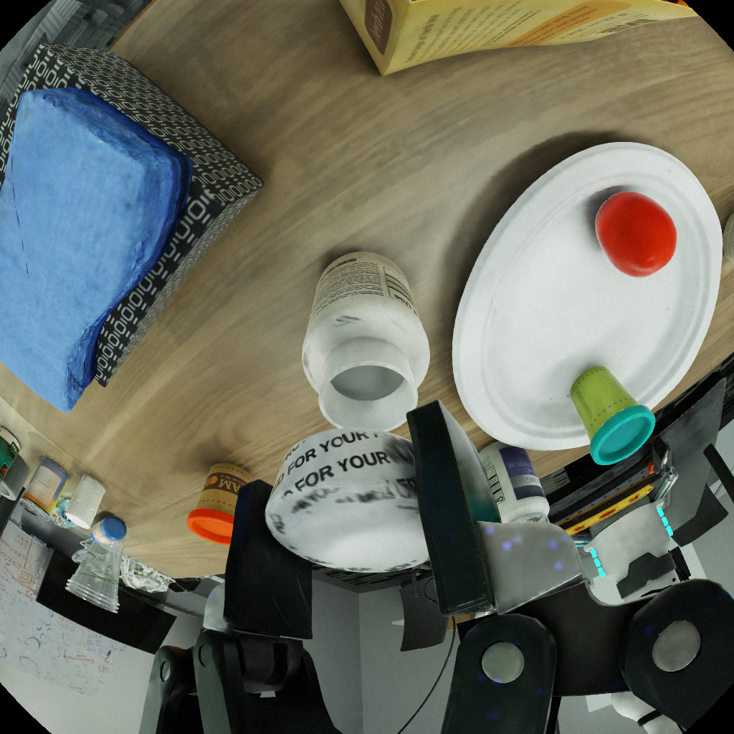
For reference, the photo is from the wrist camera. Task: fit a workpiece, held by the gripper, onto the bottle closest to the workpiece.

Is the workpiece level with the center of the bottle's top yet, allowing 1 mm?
no
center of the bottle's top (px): (368, 402)
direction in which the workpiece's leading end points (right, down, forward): [0.06, -0.52, 0.85]
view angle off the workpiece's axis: 51 degrees
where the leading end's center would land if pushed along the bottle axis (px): (360, 397)
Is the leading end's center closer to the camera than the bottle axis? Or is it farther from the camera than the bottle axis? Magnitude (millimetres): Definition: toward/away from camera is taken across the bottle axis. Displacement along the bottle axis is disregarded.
2.0 mm closer
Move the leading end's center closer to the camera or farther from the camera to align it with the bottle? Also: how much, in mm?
2.0 mm farther
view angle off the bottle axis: 43 degrees
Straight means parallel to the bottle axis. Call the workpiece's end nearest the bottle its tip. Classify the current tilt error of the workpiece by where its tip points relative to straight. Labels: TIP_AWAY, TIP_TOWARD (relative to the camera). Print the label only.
TIP_AWAY
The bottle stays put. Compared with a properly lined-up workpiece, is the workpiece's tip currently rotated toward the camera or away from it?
The tip is rotated 6° away from the camera.
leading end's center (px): (362, 480)
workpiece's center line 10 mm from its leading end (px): (359, 515)
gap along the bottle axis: 29.9 mm
